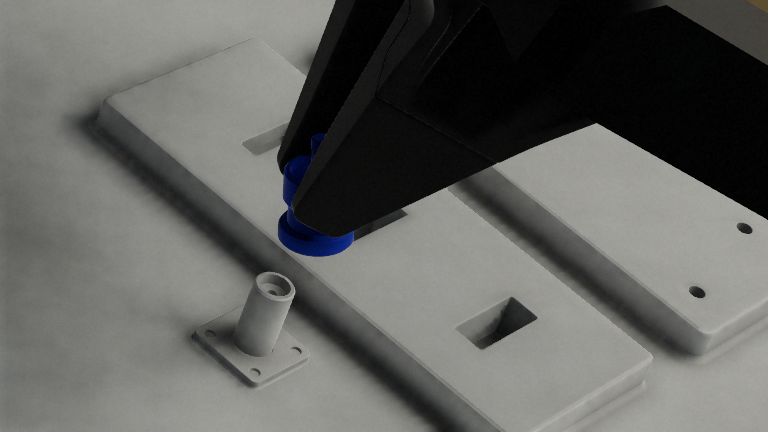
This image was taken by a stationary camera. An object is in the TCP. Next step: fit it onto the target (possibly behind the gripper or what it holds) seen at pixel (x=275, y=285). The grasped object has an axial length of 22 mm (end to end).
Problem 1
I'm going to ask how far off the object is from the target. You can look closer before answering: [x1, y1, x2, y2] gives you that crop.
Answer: [200, 80, 480, 360]
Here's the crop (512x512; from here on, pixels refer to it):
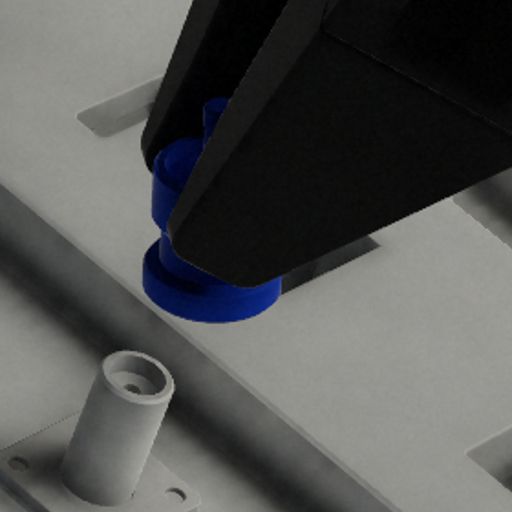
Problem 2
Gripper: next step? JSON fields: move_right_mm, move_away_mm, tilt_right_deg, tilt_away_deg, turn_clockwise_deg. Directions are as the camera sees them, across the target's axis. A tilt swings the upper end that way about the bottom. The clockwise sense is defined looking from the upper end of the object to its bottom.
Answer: {"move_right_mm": -3.8, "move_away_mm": 0.2, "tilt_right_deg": 16, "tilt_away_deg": -3, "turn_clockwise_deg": 0}
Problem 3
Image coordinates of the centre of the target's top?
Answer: x=137, y=375
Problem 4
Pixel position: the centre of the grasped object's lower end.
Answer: x=211, y=288
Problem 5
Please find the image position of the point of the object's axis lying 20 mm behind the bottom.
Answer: x=220, y=122
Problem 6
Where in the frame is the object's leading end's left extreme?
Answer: x=143, y=277
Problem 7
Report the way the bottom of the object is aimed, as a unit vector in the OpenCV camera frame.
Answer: [-0.06, 0.85, 0.52]
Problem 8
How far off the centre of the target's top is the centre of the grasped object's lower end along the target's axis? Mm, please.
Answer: 14.4 mm
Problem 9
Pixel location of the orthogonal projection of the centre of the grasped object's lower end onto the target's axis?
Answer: x=177, y=273
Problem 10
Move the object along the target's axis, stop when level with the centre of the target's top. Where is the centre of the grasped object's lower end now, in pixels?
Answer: x=170, y=389
